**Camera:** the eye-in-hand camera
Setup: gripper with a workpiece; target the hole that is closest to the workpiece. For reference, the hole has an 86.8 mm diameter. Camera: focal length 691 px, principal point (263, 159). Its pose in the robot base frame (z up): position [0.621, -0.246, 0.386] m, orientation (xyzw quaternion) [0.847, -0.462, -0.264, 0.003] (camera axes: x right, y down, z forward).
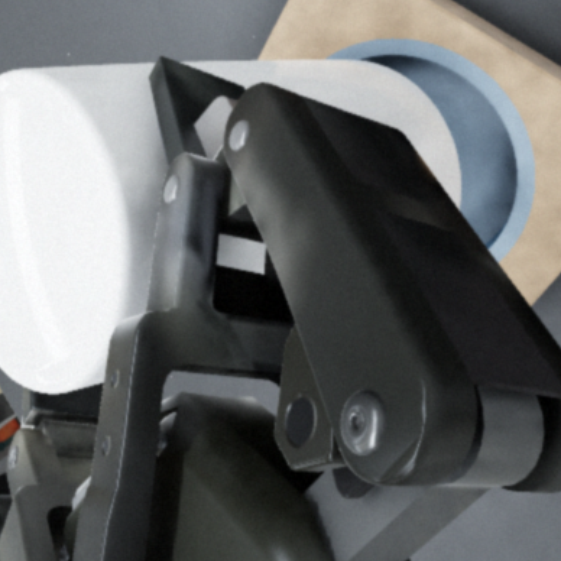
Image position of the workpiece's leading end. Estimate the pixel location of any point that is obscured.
(348, 181)
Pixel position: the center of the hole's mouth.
(393, 172)
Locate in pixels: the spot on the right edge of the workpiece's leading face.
(462, 203)
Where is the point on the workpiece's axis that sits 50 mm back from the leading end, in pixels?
(257, 195)
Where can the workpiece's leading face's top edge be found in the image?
(363, 60)
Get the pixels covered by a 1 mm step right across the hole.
2.7
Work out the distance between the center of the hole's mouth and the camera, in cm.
26.0 cm
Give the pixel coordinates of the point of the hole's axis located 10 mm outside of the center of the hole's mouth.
(385, 180)
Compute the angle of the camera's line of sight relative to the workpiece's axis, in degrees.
33°
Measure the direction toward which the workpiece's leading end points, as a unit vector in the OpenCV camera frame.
[0.64, -0.06, 0.77]
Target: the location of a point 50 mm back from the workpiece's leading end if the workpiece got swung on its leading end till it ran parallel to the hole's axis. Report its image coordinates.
(290, 228)
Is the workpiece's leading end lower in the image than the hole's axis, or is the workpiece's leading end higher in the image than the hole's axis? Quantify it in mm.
higher, 0.3 mm
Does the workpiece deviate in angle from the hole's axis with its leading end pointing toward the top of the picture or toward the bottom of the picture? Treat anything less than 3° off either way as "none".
down
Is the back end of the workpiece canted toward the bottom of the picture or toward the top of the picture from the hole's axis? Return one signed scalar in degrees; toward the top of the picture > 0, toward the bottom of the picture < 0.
9
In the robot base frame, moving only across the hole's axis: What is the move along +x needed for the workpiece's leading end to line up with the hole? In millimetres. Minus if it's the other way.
5.0
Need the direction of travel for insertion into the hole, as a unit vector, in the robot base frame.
[0.00, 0.00, -1.00]
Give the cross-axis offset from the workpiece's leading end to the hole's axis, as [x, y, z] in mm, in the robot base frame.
[5.0, -9.7, 0.0]
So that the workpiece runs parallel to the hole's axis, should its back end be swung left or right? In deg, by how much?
right, 14°
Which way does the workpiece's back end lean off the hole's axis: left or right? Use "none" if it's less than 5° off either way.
left
